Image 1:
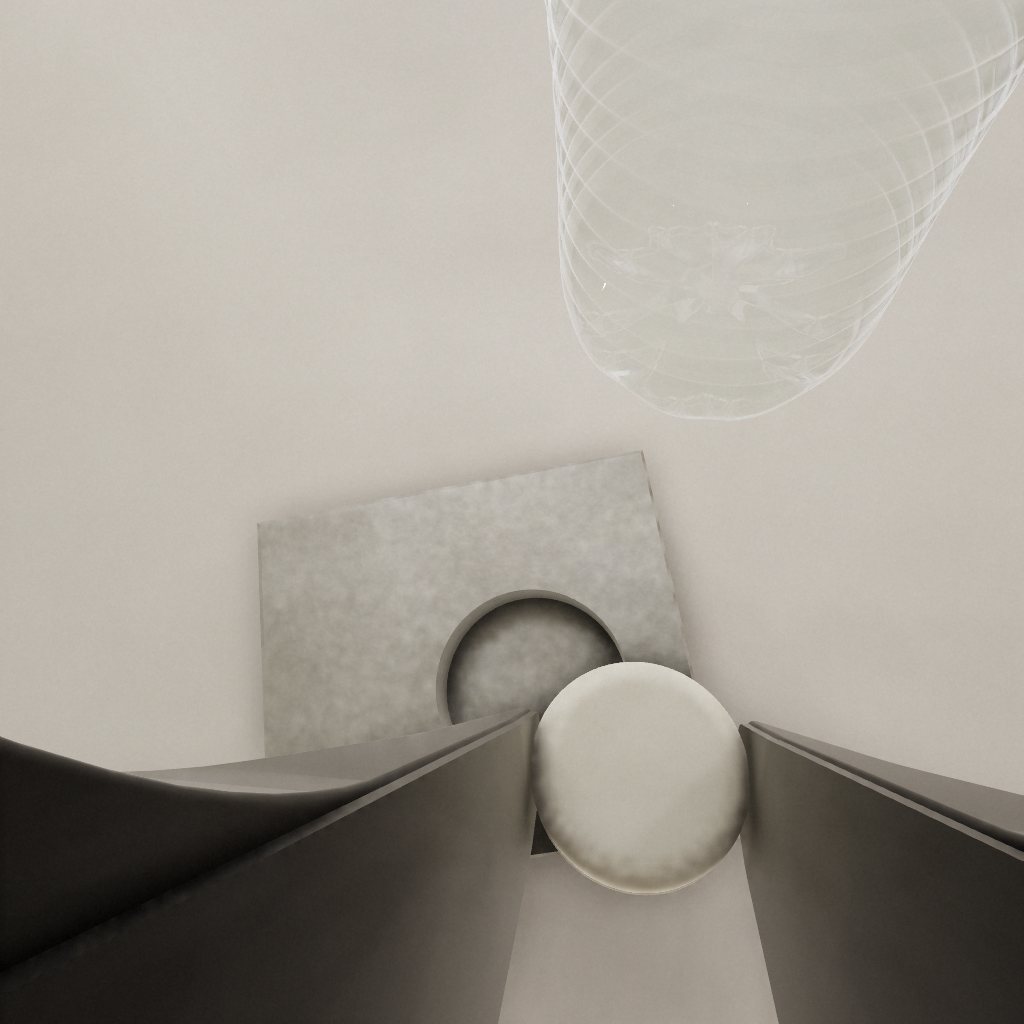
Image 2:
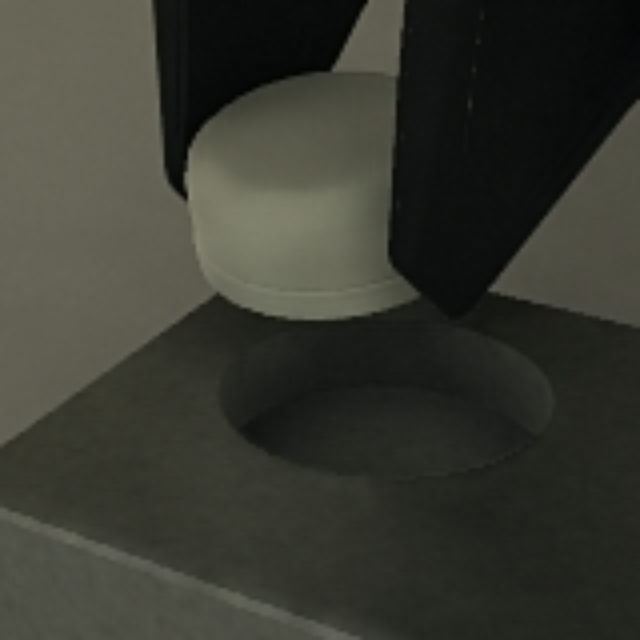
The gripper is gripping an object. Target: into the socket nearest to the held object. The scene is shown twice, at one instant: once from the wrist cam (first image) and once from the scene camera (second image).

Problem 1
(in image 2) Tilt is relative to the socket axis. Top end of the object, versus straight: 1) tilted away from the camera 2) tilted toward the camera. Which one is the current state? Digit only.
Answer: 2
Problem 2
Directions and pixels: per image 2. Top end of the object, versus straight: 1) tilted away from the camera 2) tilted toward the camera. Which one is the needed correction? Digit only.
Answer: 1
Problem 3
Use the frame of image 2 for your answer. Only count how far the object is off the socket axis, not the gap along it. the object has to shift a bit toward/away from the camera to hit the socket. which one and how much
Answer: toward, 20.0 mm
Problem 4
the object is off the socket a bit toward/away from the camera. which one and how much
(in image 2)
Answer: away, 20.0 mm
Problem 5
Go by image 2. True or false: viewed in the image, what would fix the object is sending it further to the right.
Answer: True
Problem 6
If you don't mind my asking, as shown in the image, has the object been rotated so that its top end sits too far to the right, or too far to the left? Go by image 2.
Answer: Its top end sits 7° too far to the left.
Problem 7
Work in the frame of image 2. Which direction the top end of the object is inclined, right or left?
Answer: It is inclined to the left.
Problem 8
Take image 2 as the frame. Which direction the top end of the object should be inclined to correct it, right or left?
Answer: It should be inclined to the right.
